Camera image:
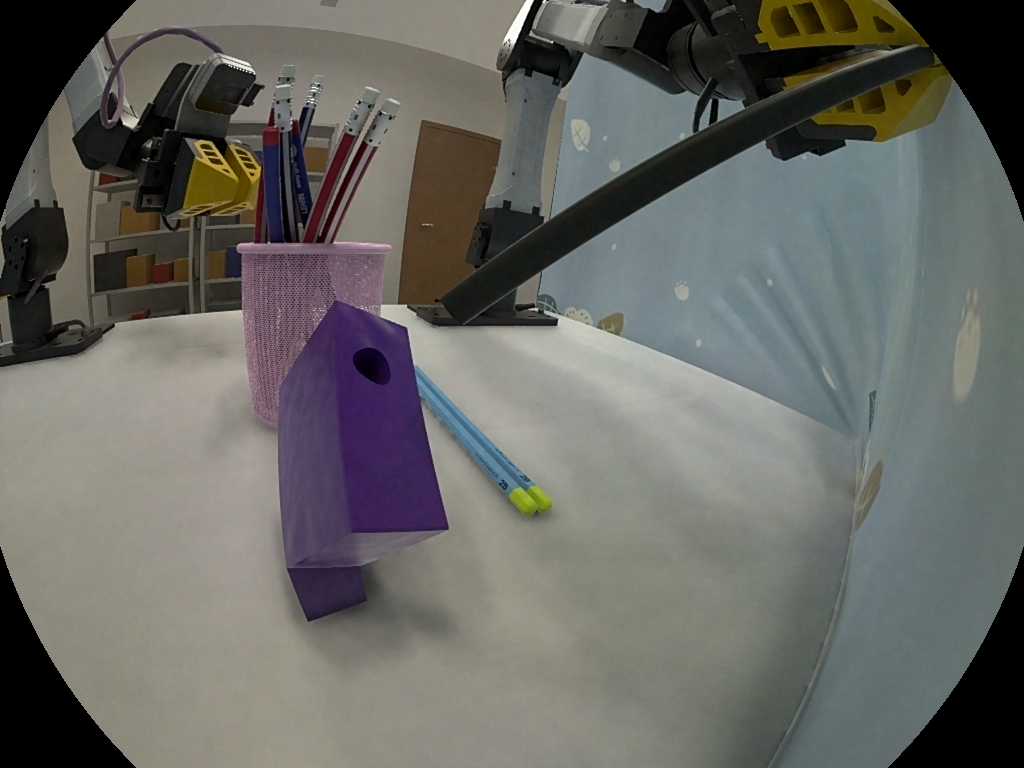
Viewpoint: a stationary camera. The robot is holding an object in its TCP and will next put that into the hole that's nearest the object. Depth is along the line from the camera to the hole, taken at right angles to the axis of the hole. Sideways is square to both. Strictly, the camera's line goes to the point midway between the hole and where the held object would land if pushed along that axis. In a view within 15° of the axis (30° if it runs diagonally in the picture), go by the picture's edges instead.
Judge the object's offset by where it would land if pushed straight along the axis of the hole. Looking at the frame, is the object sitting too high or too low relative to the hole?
Too low

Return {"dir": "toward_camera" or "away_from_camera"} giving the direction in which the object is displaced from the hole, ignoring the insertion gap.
{"dir": "away_from_camera"}

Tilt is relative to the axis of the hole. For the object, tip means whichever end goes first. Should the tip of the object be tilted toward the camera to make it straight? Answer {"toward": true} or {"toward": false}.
{"toward": false}

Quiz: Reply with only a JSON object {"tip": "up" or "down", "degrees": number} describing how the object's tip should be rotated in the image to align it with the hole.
{"tip": "down", "degrees": 6}

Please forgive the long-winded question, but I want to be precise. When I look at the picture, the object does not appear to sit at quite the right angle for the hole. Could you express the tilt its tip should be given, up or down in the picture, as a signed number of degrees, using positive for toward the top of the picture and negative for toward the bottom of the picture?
-6°
